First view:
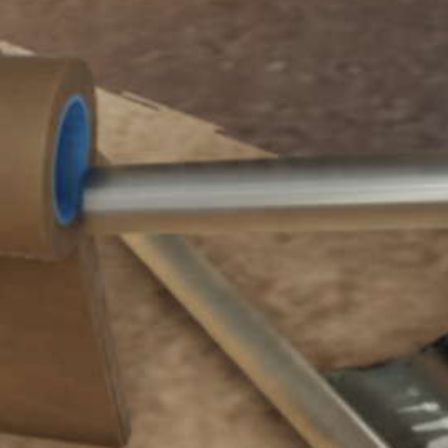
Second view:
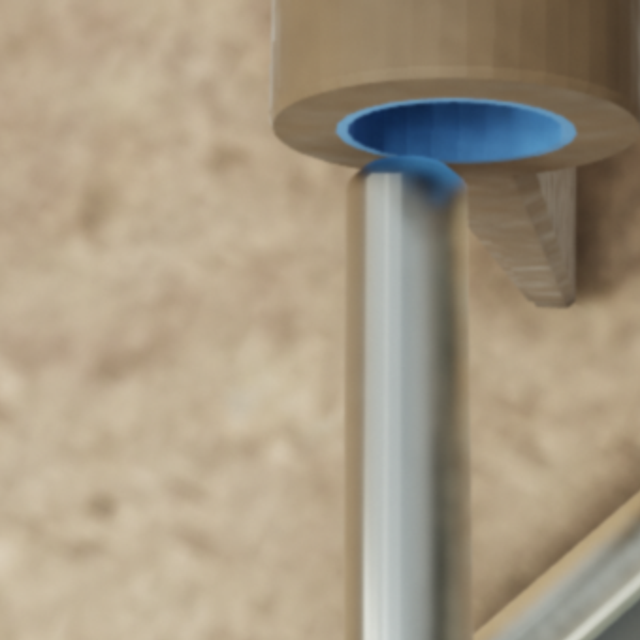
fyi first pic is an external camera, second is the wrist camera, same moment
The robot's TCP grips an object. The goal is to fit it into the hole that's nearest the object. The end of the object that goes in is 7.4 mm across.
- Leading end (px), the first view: [81, 200]
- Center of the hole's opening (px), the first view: [71, 160]
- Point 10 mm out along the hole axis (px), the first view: [164, 166]
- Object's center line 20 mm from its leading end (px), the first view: [273, 194]
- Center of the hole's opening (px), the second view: [456, 133]
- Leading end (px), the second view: [406, 172]
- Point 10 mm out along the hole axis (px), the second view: [454, 300]
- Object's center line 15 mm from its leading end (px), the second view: [407, 412]
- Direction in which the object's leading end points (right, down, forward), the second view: [-0.01, -0.97, 0.24]
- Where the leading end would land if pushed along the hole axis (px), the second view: [406, 146]
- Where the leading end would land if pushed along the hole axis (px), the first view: [67, 199]
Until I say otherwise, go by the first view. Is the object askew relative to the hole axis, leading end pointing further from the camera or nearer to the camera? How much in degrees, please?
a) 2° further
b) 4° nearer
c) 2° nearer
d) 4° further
d
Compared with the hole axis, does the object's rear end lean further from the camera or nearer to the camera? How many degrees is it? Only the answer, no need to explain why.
4° nearer
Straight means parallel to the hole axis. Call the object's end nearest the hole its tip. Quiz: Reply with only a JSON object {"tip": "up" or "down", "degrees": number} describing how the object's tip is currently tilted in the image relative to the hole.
{"tip": "down", "degrees": 6}
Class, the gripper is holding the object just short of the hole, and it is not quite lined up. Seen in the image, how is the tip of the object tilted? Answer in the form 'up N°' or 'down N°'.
down 6°
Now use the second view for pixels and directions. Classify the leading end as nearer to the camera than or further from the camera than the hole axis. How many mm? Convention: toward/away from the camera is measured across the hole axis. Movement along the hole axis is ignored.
3.1 mm further
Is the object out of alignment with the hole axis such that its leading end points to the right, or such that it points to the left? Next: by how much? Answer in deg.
1° left
